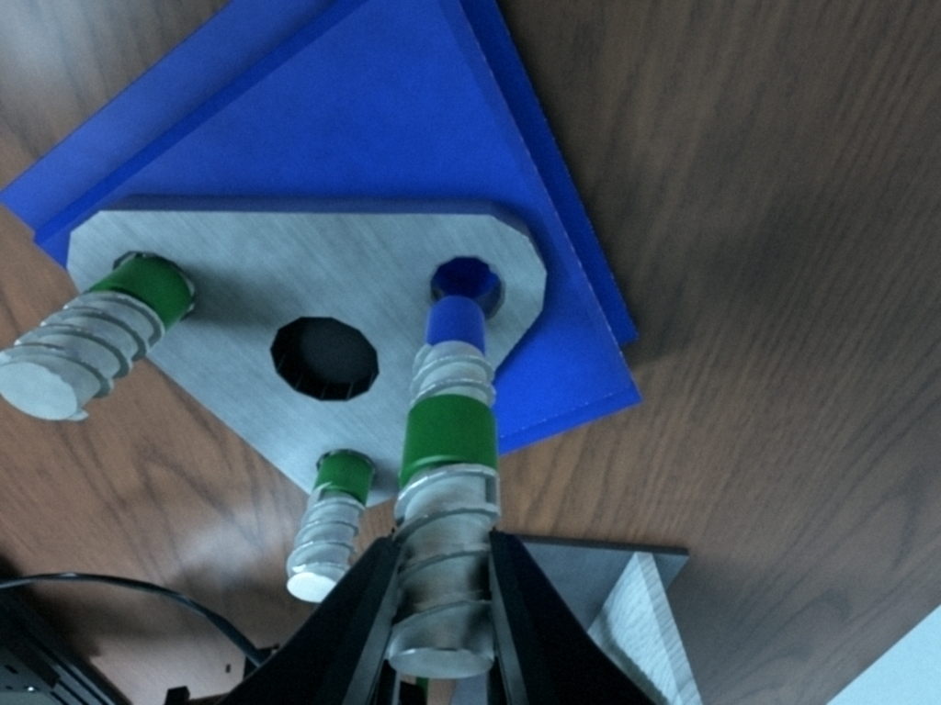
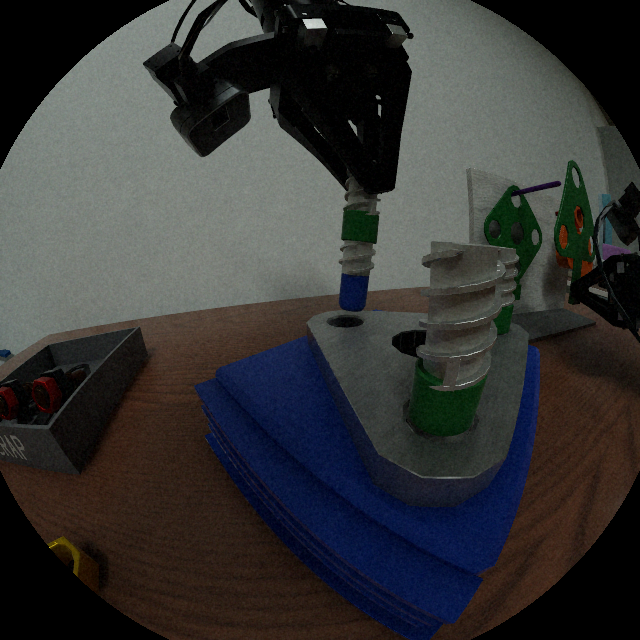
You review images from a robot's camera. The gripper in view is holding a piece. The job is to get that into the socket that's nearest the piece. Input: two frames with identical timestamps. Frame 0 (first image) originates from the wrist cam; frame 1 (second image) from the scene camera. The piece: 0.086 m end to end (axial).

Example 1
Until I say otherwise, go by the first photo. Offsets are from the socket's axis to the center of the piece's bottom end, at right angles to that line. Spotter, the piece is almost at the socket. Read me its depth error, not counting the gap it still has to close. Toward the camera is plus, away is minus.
-2.7 mm

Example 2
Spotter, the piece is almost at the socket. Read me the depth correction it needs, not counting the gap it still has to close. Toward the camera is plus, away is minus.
+2.7 mm

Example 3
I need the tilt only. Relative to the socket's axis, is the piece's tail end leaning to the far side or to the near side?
Far side

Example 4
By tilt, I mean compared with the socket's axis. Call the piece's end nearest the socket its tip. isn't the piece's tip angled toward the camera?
yes

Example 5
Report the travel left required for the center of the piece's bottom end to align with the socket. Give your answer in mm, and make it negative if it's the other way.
-2.5

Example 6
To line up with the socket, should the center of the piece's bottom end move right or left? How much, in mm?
2.5 mm right

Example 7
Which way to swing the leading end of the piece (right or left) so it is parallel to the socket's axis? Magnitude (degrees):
0 deg

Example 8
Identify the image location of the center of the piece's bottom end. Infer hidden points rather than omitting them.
(456, 313)

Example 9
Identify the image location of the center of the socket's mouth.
(465, 291)

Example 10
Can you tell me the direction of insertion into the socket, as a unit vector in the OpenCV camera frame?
[0.00, -0.58, 0.81]

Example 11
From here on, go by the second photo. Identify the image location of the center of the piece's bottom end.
(351, 308)

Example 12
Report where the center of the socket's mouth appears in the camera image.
(346, 320)

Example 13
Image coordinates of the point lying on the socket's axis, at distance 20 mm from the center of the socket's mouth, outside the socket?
(345, 287)

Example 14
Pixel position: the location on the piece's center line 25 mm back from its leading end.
(356, 265)

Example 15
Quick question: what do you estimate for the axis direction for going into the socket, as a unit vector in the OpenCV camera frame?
[0.05, 0.95, 0.32]

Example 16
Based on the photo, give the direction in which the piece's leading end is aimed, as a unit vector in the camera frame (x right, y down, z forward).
[-0.08, 0.95, 0.29]

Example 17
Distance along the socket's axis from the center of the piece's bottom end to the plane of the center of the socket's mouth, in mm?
7.7 mm

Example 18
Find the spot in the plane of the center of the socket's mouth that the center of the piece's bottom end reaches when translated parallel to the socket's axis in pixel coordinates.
(351, 321)

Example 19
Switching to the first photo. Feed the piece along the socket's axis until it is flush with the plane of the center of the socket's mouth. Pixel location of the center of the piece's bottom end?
(457, 299)

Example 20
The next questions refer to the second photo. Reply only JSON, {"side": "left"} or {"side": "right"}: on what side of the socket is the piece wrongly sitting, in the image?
{"side": "right"}

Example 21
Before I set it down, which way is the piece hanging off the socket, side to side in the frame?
Right
